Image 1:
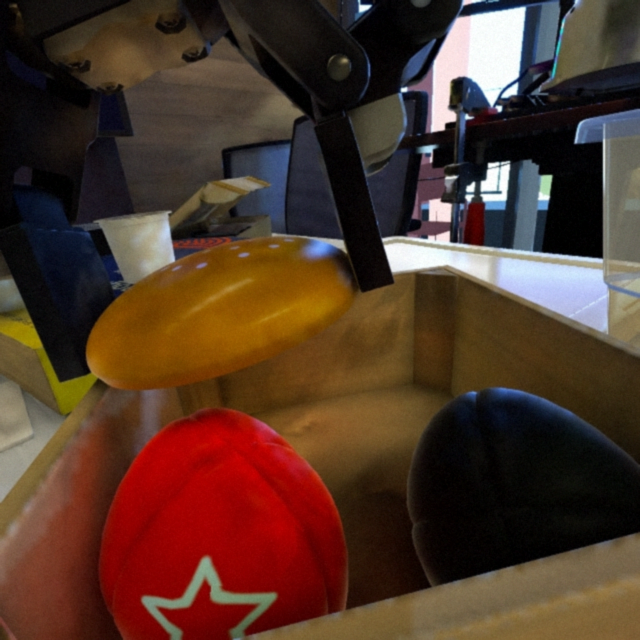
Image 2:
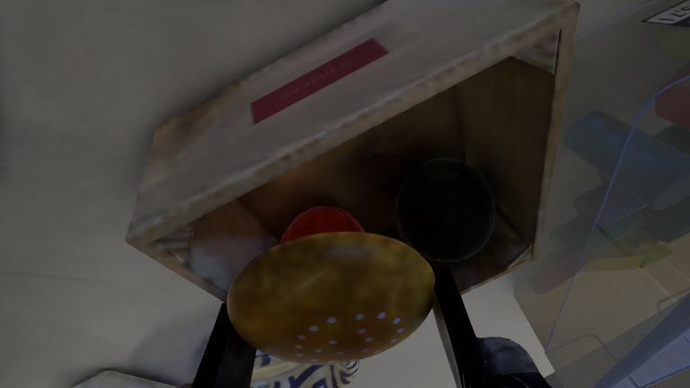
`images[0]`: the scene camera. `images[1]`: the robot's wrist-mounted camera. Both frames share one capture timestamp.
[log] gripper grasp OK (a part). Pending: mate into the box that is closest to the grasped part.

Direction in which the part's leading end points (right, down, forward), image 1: [0.25, 0.90, 0.35]

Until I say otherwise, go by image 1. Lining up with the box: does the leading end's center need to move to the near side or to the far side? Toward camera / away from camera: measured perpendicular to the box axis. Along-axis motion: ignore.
Near side

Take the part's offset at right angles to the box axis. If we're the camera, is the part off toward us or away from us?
away from us
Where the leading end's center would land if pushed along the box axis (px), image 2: x=327, y=271
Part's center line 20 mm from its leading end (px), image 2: x=339, y=348
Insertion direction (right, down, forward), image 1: [0.08, 0.92, 0.37]
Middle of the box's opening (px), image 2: x=400, y=251

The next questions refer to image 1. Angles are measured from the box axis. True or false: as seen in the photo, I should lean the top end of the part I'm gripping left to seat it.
False

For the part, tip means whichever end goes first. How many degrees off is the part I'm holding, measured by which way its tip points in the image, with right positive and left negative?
10°
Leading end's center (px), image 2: x=333, y=291
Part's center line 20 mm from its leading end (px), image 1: x=211, y=249
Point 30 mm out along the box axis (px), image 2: x=437, y=321

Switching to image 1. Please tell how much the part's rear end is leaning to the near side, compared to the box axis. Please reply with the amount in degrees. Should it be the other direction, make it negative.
-2

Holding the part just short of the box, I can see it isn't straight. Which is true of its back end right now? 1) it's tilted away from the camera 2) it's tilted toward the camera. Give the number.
1
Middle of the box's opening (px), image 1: x=346, y=348
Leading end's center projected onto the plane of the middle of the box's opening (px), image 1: x=242, y=348
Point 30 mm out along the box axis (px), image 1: x=340, y=237
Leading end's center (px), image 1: x=237, y=319
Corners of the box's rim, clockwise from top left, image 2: x=148, y=241, x=559, y=27, x=533, y=257, x=326, y=356

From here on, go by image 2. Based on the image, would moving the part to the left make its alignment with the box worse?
Yes

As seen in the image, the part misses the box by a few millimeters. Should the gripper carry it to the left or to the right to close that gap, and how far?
To the right, 29 mm
